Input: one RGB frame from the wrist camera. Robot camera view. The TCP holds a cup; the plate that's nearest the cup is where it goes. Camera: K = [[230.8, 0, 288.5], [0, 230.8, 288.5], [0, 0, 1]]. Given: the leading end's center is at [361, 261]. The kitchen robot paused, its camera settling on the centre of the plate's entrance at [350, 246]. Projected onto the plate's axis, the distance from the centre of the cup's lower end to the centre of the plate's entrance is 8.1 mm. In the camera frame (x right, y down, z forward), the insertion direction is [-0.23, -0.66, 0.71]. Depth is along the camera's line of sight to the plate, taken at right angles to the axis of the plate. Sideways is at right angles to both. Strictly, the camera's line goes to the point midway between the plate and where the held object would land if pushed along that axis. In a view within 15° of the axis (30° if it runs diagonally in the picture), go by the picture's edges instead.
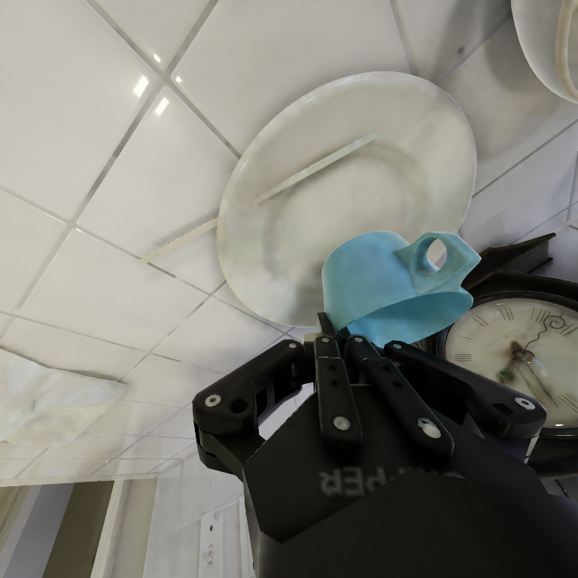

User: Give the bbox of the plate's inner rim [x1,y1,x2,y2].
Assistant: [227, 92, 468, 324]

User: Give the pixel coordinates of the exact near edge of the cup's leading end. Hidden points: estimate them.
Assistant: [344, 241]

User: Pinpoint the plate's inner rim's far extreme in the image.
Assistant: [390, 299]

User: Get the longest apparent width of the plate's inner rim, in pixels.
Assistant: 269 px

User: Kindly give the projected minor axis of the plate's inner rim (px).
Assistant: 198 px

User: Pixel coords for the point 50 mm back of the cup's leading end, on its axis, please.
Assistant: [386, 313]

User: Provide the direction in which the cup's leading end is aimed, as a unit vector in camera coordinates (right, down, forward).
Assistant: [-0.19, -0.81, 0.55]

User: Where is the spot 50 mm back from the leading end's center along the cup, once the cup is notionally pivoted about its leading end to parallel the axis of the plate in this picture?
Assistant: [394, 303]

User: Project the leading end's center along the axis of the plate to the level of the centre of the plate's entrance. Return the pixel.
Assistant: [357, 256]

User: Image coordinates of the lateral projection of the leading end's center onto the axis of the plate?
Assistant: [354, 252]

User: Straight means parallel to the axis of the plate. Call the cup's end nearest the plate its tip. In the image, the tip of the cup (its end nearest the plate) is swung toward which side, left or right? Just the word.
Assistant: right

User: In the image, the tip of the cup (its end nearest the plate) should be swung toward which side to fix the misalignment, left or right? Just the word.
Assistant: left

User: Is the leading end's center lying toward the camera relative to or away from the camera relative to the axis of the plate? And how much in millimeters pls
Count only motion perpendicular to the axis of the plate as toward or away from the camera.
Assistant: Away, 13.9 mm

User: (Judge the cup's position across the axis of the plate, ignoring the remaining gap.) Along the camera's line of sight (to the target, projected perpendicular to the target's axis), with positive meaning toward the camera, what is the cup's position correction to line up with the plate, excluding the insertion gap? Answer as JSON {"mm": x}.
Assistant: {"mm": 13.9}

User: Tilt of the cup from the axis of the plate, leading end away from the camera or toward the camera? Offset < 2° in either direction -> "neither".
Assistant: Toward

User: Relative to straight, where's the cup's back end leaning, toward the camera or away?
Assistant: It's leaning away from the camera.

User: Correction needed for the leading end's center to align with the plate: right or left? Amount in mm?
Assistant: Left, 0.1 mm

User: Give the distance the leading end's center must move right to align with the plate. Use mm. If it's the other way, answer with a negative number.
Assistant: -0.1
